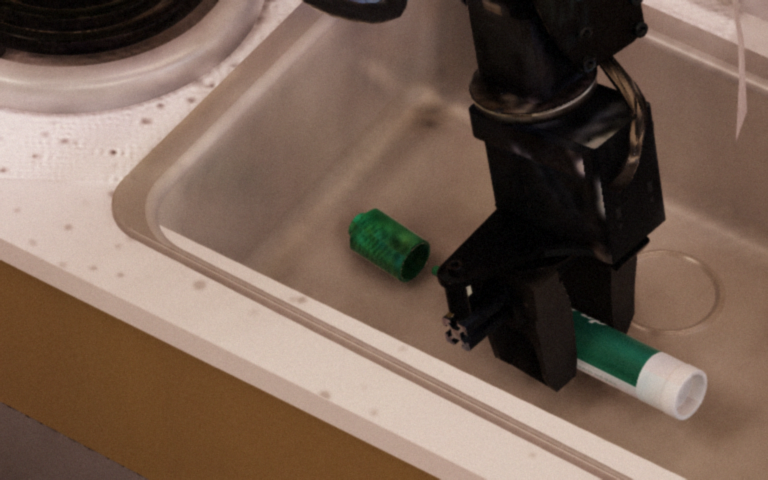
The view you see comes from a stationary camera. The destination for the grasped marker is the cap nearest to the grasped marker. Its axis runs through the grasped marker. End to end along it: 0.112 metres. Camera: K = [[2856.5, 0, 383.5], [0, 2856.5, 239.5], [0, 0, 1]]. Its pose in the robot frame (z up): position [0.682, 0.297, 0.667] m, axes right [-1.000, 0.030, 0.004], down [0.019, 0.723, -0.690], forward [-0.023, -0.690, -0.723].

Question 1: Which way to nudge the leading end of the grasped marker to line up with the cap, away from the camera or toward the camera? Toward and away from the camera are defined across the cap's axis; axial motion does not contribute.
toward
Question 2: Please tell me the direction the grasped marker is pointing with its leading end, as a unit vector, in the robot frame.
[0.71, -0.68, -0.17]
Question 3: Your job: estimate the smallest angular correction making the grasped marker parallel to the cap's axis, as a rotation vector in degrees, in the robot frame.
[-7, -7, 0]
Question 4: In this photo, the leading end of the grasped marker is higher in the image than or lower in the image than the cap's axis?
higher
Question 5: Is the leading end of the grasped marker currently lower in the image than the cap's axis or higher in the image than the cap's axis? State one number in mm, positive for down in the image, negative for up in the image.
-1.4
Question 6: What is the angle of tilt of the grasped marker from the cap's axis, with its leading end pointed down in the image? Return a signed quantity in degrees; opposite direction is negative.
5.7
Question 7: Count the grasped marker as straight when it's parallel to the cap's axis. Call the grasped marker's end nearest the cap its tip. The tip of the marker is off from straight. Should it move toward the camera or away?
toward
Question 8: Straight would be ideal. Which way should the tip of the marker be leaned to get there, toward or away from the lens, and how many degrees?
Toward the lens, 8.4°
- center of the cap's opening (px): [415, 262]
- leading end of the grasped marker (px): [433, 269]
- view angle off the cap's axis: 63.6°
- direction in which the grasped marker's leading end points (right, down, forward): [-0.73, -0.36, 0.58]
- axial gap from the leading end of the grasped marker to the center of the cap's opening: 7.1 mm
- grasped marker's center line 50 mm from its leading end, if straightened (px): [545, 341]
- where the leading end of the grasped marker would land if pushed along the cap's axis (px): [418, 259]
